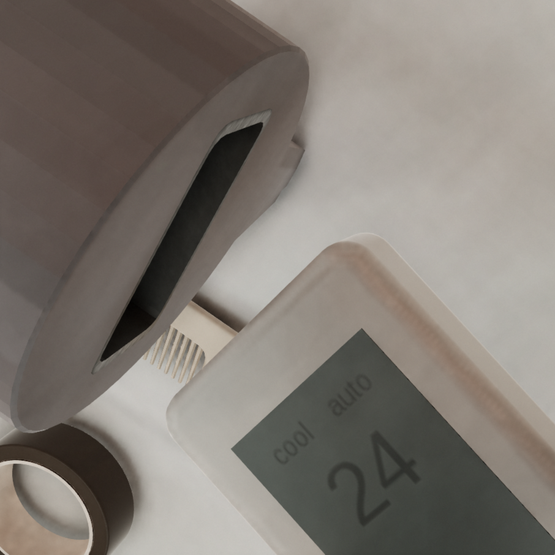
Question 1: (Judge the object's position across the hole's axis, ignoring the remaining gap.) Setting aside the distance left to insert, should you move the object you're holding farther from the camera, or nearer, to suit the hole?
Farther
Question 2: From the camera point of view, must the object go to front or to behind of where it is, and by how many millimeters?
To behind, 14.9 mm
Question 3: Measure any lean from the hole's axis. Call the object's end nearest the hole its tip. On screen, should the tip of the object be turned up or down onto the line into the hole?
down
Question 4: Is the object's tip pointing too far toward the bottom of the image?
No
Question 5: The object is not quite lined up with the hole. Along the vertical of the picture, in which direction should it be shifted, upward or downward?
Upward
